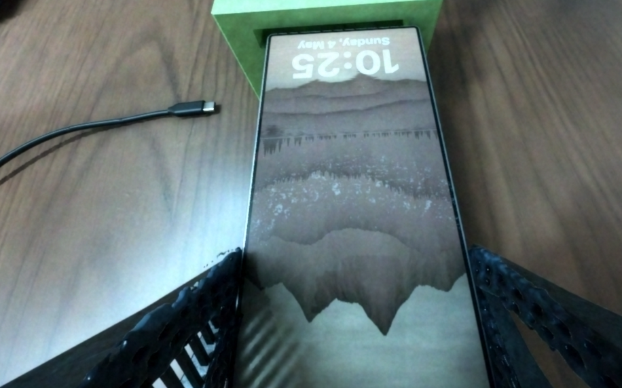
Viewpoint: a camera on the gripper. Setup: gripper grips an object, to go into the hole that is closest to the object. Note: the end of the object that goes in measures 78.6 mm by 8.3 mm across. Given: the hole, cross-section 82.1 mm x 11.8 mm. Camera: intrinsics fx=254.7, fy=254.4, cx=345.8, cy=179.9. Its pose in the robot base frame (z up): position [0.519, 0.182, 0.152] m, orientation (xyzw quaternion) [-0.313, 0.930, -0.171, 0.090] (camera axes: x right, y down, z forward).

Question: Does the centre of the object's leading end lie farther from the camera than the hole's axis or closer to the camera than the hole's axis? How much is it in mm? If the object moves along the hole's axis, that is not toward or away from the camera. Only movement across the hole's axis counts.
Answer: 2 mm closer
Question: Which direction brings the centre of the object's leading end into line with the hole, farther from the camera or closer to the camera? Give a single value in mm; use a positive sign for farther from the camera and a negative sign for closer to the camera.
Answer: 2
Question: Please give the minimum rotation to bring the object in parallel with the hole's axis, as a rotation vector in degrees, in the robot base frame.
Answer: [0, 0, 0]
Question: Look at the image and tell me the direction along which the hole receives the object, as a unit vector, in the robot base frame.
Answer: [0.64, -0.77, 0.00]
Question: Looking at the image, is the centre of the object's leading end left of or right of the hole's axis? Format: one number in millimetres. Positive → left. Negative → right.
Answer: -7
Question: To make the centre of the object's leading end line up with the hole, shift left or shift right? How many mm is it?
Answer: 7 mm left
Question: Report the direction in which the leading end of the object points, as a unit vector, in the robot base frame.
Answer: [0.63, -0.78, -0.01]
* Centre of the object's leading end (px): (344, 35)
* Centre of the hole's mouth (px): (331, 34)
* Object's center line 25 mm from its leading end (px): (345, 71)
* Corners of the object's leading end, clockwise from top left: (271, 31), (418, 24), (415, 39), (275, 45)
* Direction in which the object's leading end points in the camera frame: [-0.02, -0.92, 0.38]
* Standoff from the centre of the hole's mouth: 3 mm
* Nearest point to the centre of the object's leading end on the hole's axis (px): (331, 38)
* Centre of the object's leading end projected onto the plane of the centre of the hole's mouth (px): (344, 31)
